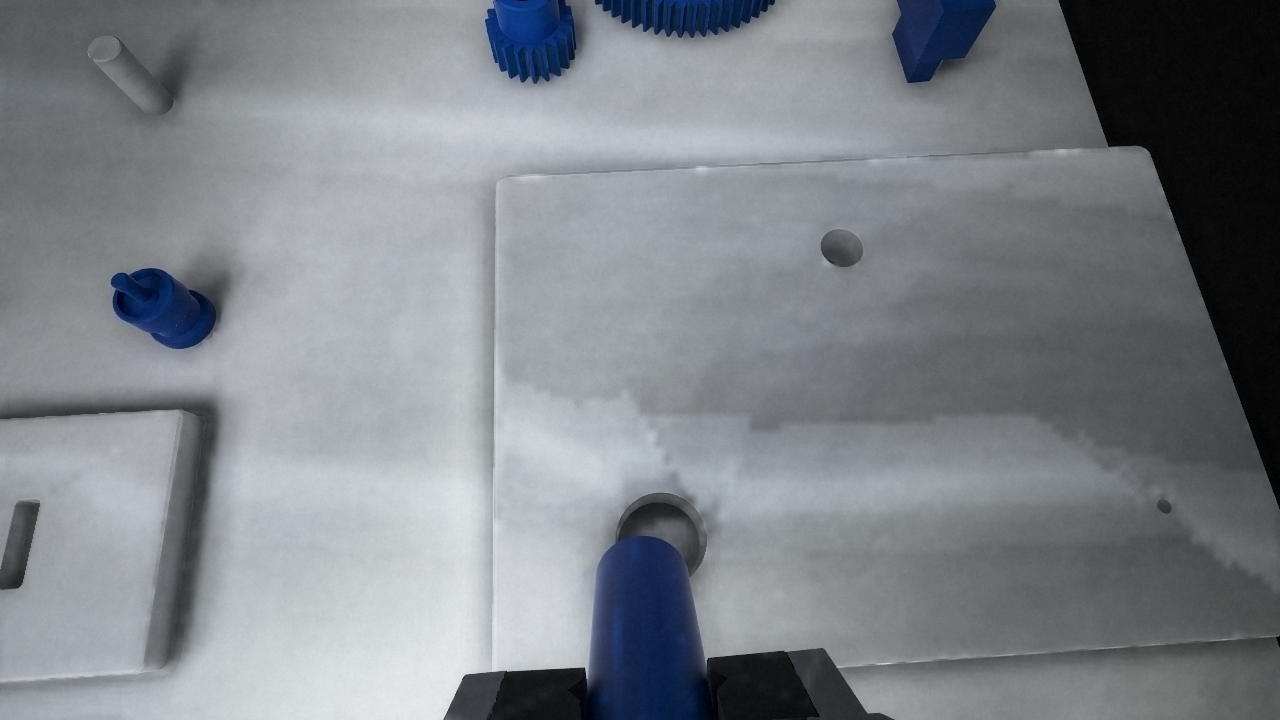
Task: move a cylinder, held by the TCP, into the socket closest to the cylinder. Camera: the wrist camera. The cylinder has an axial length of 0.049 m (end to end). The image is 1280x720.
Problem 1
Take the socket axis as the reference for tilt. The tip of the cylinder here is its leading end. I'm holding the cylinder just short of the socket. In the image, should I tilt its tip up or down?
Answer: Down

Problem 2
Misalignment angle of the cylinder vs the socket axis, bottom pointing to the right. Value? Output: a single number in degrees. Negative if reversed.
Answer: -1

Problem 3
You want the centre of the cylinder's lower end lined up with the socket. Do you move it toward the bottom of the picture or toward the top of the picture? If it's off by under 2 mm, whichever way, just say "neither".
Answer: Up

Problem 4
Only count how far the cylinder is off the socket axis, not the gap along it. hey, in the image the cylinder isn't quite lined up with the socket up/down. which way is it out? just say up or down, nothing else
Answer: down
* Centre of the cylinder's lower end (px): (642, 577)
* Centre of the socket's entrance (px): (661, 538)
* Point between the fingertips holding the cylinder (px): (648, 710)
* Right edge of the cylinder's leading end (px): (688, 577)
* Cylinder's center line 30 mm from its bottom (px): (648, 692)
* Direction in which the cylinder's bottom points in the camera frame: [-0.03, -0.18, 0.98]

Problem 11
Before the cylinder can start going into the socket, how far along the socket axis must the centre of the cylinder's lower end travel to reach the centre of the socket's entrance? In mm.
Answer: Hard to tell when looking along the axis: about 0 to 13 mm. A look from the side would settle it.
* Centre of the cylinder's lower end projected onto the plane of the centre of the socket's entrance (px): (641, 578)
